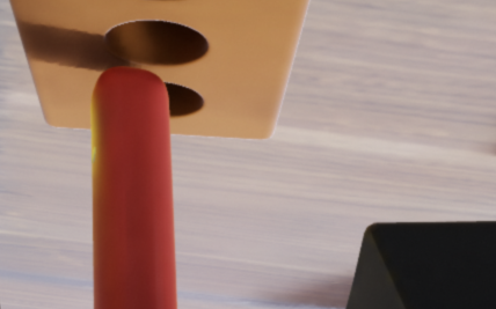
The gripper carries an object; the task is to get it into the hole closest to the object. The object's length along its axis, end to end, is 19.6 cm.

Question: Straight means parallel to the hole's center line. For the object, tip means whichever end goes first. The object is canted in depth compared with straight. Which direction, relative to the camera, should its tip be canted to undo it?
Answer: Toward the camera

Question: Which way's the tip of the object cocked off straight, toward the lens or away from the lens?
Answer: Away

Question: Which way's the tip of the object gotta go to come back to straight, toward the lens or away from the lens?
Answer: Toward

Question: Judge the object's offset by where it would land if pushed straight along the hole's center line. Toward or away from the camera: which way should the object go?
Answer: Toward the camera

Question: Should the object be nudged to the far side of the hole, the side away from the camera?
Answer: No

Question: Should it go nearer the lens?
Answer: Yes

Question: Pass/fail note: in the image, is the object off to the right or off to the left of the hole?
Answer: Off to the left

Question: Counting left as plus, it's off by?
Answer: 5 mm

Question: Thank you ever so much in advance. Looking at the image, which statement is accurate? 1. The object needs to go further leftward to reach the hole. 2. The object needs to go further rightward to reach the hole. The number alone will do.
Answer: 2
